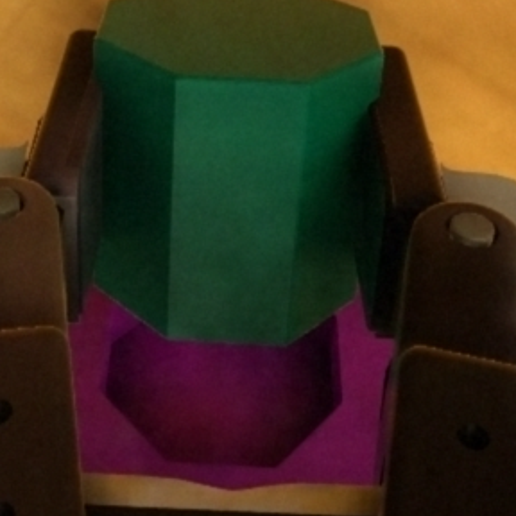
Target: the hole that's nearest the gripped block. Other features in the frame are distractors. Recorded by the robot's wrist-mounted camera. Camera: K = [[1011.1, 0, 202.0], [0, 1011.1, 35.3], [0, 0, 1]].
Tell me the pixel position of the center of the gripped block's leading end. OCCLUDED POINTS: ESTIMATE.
(227, 263)

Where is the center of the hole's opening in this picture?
(223, 352)

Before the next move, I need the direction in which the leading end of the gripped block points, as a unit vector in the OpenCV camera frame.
[-0.04, 0.93, 0.36]

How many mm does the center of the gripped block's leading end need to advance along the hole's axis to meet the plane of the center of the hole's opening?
21.3 mm

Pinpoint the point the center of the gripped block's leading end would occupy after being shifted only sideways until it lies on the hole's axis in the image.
(230, 265)

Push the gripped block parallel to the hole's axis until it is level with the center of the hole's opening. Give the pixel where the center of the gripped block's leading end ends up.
(221, 349)

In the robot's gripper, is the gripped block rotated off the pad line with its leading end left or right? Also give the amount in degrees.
0.1 deg left

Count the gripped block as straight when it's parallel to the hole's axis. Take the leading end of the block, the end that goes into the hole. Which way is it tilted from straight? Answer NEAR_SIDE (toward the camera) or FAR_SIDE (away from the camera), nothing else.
NEAR_SIDE

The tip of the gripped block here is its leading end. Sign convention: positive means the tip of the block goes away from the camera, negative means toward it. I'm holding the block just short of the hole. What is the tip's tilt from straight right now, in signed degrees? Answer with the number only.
-16.4

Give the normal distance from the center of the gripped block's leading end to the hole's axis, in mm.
0.7
